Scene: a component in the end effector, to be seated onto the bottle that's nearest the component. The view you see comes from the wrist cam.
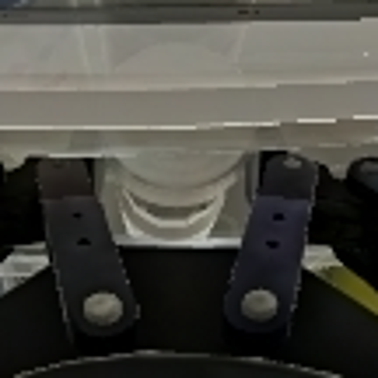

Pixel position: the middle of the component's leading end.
(176, 135)
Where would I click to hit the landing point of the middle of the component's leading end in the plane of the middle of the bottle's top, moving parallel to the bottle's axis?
(171, 177)
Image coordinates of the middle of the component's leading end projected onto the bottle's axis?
(178, 127)
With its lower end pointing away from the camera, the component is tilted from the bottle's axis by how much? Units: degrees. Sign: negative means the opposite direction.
-1
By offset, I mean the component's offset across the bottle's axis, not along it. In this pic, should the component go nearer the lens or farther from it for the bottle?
Farther
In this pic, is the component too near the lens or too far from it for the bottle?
Too near
